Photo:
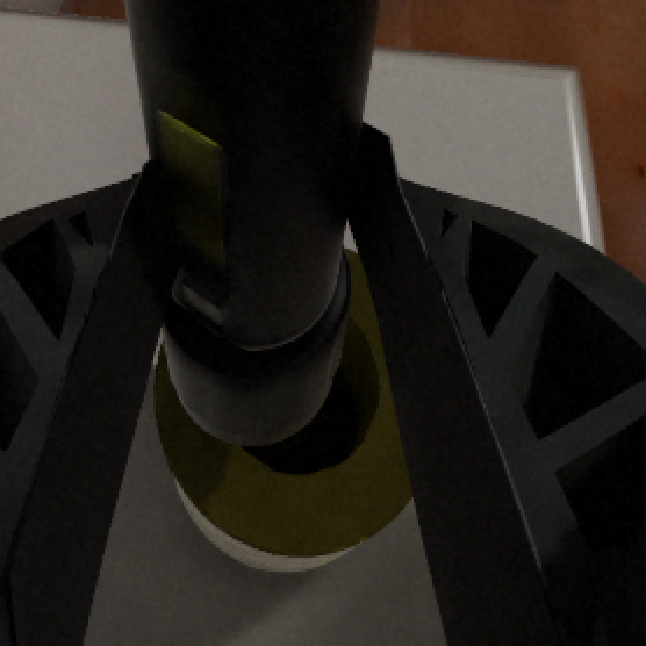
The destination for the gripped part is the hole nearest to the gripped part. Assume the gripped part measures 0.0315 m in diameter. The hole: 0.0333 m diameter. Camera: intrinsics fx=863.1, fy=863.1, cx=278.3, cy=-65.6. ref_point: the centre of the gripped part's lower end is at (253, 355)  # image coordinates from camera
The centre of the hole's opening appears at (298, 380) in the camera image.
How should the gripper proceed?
Swing the gripped part's top 7° toward the bottom of the picture, pivoting on its bottom. Move the gripped part 10 mm to the right. Then guide it straight in.
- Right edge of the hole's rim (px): (379, 380)
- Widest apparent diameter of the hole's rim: 180 px
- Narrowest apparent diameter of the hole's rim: 160 px
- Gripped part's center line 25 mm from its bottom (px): (253, 300)
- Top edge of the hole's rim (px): (297, 295)
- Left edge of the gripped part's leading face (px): (171, 355)
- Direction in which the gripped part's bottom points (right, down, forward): [-0.02, 0.71, 0.70]
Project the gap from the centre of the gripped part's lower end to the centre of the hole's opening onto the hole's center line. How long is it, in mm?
Hard to tell from nearly end-on: roughly 14 to 35 mm. A side view would help.
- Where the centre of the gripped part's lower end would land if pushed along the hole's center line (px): (251, 380)
